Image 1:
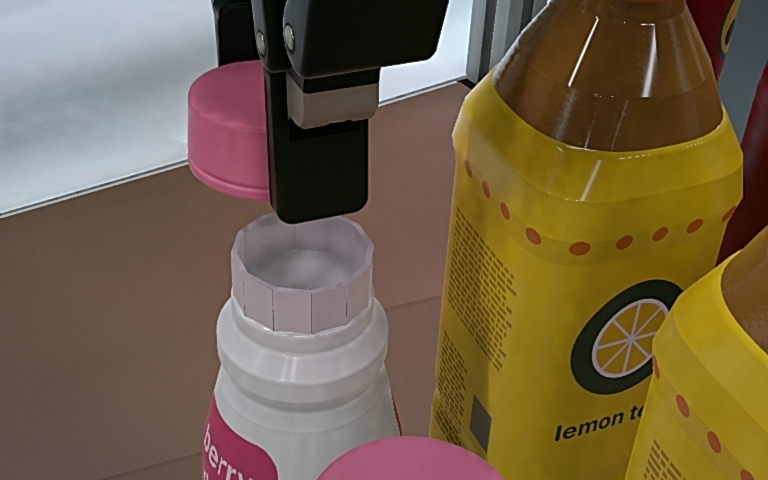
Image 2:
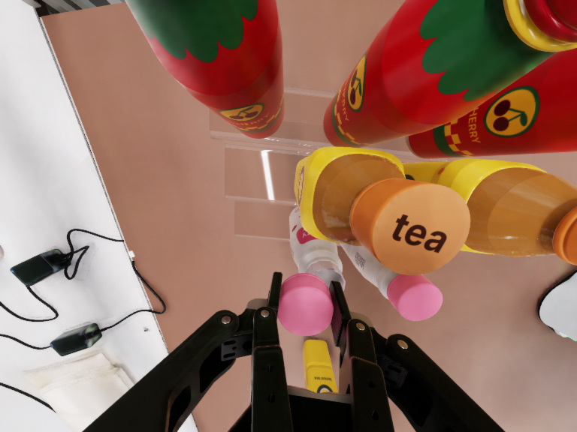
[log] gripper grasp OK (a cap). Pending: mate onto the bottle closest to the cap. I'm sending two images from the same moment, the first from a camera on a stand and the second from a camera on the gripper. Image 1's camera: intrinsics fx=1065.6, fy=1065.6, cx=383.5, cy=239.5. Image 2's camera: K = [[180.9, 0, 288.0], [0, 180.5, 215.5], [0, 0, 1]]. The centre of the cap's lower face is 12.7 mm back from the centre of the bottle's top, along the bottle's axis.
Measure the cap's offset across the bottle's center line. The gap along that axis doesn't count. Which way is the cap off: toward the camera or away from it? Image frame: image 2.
Toward the camera, 5.0 mm.

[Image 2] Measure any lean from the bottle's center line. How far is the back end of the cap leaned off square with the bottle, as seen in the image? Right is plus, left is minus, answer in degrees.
-2°

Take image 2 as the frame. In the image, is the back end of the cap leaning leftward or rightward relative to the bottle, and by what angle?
Leftward, 2°

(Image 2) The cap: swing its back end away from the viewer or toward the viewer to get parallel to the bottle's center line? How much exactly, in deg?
away, 4°

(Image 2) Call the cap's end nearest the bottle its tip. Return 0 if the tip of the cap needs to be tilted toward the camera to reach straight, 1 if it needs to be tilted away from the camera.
0

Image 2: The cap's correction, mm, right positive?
19.1 mm

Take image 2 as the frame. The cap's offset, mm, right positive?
-19.1 mm
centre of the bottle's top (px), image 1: (303, 248)
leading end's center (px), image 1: (270, 162)
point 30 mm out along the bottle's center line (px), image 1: (303, 140)
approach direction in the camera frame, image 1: [-0.04, 0.80, 0.59]
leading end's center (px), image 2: (303, 295)
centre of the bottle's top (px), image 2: (325, 285)
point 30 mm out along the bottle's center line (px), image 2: (334, 312)
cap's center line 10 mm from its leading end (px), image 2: (304, 304)
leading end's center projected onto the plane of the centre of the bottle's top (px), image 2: (302, 285)
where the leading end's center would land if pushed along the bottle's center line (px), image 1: (271, 205)
